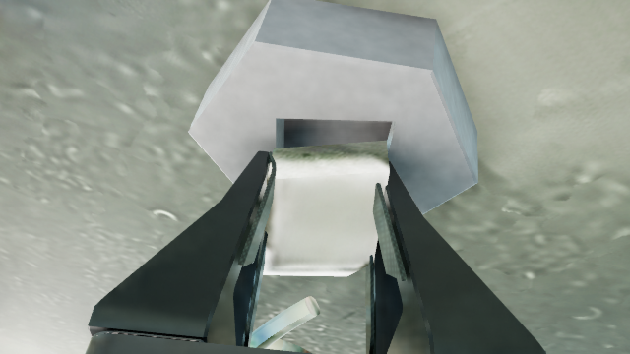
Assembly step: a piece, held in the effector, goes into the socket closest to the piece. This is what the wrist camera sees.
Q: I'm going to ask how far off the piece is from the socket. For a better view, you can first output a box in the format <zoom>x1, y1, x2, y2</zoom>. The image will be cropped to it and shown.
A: <zoom>220, 90, 450, 320</zoom>
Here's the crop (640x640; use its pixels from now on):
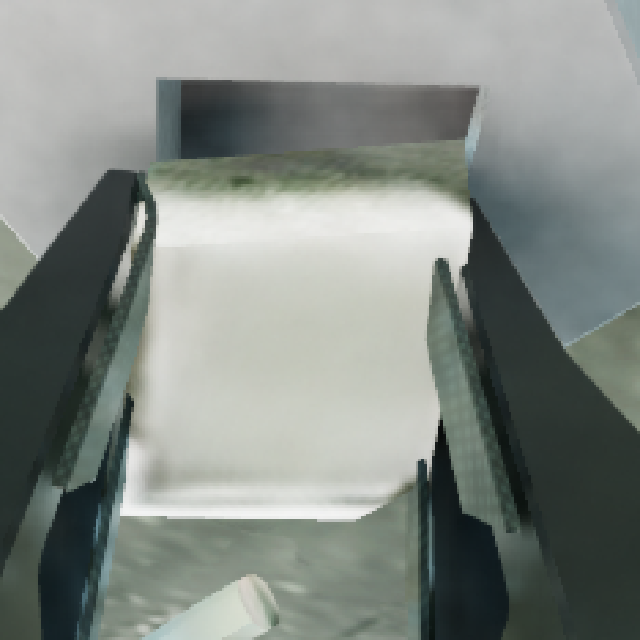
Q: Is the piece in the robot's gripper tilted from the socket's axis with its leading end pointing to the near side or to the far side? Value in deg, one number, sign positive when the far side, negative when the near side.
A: +17
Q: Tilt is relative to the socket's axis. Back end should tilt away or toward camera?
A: away
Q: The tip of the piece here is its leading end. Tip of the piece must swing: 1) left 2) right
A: 2
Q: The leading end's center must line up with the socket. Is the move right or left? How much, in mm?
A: left, 0.3 mm
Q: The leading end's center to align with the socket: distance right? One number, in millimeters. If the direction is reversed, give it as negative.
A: -0.3
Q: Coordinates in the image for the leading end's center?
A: [291, 275]
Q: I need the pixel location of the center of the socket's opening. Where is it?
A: [307, 189]
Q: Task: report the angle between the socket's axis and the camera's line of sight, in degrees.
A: 50°
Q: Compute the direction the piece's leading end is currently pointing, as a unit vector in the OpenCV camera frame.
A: [0.06, -0.58, 0.81]
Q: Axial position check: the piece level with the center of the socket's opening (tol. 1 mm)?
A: no
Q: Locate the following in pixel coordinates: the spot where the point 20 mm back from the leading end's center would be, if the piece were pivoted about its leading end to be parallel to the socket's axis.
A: [258, 426]
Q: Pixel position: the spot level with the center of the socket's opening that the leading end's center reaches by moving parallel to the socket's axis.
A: [309, 191]
